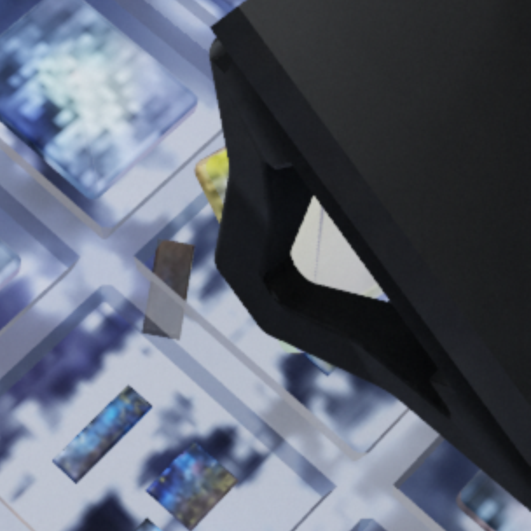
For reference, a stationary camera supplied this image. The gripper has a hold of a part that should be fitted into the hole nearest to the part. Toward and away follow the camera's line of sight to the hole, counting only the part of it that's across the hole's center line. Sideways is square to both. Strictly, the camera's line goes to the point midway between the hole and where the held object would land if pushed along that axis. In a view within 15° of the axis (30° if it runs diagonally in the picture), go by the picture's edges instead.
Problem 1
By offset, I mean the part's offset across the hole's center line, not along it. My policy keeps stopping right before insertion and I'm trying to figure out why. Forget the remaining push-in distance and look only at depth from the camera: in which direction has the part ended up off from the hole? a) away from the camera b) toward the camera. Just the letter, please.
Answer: a
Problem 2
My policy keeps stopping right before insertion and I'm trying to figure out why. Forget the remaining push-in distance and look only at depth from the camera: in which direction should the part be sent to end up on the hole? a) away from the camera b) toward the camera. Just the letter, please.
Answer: b
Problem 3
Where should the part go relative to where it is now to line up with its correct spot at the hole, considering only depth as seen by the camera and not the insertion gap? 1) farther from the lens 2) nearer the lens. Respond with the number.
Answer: 2
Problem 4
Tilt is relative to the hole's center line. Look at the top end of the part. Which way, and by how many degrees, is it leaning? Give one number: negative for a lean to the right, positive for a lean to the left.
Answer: -26.7°
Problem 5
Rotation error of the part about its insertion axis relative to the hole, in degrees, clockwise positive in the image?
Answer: +11.6
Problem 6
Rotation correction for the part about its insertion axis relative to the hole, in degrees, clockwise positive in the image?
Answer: -11.6
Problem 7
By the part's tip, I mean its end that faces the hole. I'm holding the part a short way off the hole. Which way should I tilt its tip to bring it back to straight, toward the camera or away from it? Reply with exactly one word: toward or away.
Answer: toward
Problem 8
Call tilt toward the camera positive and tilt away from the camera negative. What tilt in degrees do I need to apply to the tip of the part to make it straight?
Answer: +8.6°
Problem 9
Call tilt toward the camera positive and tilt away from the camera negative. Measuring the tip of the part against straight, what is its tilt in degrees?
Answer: -8.6°
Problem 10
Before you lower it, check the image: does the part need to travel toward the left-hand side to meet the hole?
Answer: No
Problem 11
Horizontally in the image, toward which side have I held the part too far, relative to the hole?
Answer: The left.
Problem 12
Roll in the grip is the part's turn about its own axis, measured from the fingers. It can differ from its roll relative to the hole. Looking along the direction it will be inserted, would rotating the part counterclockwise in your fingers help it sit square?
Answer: Yes
